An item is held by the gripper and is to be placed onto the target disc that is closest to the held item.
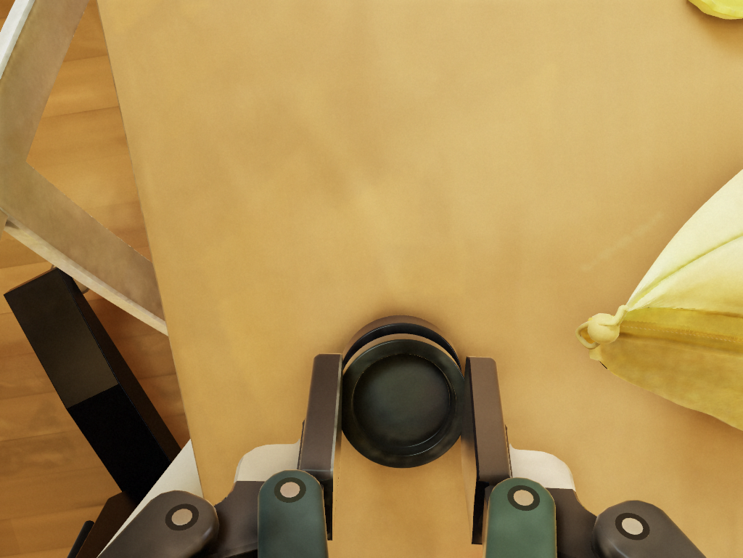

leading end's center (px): [401, 396]
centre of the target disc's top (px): [401, 382]
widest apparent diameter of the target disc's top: 124 px
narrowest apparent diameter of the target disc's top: 114 px
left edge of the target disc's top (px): [339, 392]
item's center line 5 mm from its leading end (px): [402, 402]
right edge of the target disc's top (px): [463, 373]
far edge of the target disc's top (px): [409, 439]
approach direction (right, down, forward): [-0.02, -0.26, 0.96]
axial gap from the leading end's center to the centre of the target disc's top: 0.64 cm
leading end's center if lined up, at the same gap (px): [402, 393]
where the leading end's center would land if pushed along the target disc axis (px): [399, 385]
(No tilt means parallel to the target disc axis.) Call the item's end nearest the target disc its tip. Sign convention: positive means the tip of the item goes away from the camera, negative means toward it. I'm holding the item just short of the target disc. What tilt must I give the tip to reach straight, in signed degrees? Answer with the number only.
-8
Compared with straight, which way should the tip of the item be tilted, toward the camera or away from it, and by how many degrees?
Toward the camera, 8°
